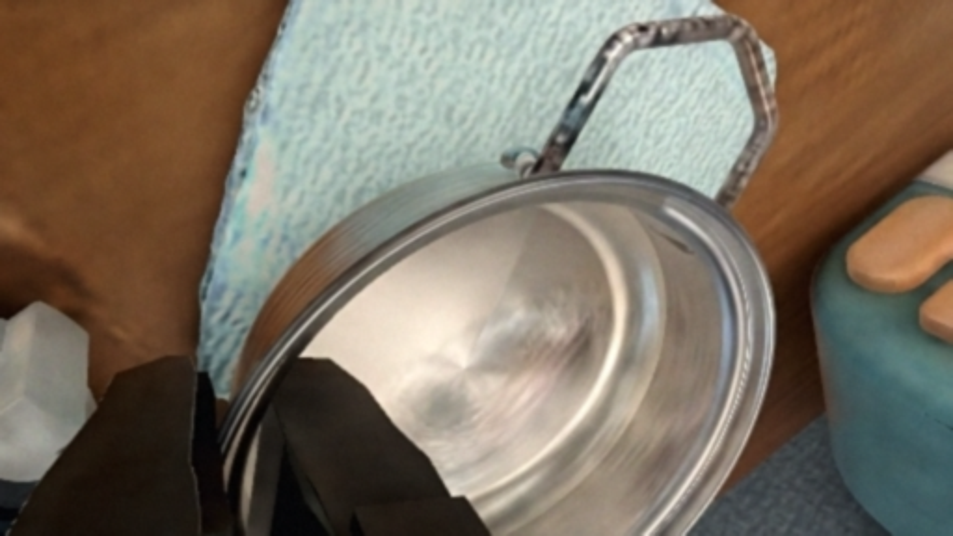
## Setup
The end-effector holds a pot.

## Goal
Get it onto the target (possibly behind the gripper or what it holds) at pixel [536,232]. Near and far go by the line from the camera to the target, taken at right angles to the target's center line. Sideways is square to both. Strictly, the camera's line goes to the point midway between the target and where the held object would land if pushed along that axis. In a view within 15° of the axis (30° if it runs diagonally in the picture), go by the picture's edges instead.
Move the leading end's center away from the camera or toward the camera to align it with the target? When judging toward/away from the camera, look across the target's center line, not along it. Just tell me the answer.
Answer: Away
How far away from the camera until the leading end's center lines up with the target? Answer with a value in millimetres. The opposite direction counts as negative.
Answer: 1
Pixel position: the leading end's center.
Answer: (462, 366)
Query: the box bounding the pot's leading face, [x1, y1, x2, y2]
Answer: [249, 172, 627, 521]
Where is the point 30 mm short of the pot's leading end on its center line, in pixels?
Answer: (534, 467)
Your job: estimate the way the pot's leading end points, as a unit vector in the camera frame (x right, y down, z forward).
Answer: [-0.41, -0.42, 0.81]
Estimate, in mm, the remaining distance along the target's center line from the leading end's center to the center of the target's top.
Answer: 16 mm
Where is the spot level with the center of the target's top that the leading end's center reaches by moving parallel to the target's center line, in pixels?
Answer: (435, 329)
